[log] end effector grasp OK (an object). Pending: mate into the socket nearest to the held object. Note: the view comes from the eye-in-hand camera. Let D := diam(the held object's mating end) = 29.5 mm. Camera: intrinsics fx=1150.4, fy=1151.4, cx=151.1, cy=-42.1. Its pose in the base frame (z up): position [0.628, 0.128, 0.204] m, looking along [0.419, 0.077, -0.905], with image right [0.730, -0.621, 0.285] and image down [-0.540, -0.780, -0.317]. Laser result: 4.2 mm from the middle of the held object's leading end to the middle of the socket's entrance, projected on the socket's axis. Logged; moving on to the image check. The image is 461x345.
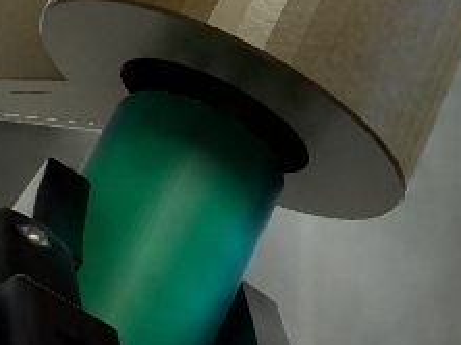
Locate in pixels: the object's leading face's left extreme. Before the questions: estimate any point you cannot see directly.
(115, 105)
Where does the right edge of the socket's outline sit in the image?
(306, 166)
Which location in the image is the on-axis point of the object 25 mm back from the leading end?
(129, 286)
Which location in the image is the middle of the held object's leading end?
(198, 147)
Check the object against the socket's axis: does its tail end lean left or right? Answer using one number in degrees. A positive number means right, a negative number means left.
0
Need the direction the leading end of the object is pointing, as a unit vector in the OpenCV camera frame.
[0.42, -0.72, 0.55]
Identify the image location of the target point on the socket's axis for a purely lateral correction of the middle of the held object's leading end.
(201, 140)
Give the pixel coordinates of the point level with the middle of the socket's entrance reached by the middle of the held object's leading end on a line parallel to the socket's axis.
(210, 125)
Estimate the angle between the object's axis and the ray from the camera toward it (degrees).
63°
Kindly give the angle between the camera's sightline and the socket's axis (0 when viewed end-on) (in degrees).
71°
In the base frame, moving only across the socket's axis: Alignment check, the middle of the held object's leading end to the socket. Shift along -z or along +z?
+z
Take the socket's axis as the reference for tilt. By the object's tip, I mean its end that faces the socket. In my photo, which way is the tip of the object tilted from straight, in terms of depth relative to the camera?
Away from the camera
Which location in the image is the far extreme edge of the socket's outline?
(198, 146)
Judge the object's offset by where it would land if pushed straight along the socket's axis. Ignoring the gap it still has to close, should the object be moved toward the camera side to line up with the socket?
Yes
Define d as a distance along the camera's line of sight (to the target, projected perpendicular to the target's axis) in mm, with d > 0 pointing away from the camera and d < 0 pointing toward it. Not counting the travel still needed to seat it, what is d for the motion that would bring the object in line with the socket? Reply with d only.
-3.9
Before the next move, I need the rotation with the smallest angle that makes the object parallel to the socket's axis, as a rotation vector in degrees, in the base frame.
[3, -8, 1]
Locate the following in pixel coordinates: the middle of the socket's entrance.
(212, 117)
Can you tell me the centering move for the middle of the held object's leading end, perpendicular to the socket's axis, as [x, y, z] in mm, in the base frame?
[-0.4, 0.9, 3.8]
